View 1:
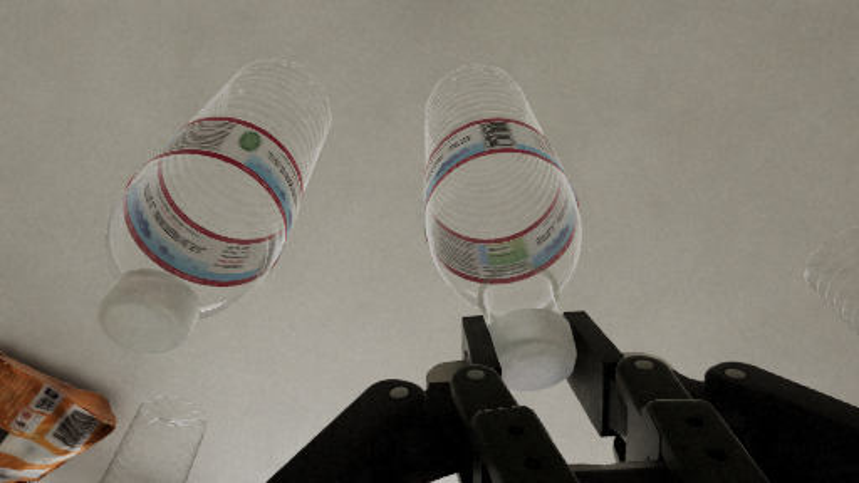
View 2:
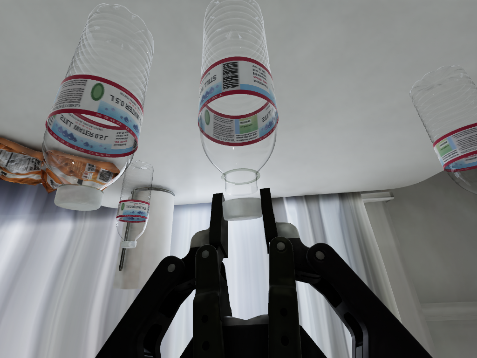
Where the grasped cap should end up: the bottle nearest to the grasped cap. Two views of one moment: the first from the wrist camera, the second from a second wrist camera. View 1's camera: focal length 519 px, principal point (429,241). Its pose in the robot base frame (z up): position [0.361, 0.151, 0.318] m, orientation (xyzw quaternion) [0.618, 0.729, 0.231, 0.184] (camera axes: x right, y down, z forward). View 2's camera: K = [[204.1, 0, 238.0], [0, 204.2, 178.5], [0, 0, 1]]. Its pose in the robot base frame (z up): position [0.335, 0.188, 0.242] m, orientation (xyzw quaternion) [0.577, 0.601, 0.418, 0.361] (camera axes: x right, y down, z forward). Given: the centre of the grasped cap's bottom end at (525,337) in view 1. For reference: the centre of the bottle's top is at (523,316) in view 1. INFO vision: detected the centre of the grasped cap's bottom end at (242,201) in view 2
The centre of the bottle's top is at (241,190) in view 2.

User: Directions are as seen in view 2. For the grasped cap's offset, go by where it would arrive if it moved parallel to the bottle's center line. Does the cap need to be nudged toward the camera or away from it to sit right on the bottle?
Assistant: Toward it
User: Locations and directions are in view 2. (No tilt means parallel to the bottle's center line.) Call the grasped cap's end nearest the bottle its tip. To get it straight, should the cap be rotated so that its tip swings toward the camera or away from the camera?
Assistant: Away from the camera
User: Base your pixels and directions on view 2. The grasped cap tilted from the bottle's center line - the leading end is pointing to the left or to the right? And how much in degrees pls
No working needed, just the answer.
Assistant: 2.0° left
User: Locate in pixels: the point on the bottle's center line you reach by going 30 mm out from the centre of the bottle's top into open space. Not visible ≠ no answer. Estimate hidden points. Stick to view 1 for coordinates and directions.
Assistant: (541,391)
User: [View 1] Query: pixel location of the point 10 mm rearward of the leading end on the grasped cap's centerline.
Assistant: (531,363)
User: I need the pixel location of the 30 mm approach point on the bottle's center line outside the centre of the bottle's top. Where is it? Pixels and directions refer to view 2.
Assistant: (244,235)
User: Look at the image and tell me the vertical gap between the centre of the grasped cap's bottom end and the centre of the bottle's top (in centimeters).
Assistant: 0.7
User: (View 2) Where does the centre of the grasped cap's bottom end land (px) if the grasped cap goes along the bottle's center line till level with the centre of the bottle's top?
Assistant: (241,191)
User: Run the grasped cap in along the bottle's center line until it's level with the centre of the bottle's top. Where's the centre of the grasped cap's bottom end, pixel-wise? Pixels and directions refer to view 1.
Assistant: (521,321)
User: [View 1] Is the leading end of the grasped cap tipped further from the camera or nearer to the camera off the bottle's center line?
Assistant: Nearer
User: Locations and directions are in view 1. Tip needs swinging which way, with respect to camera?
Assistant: Away from the camera.
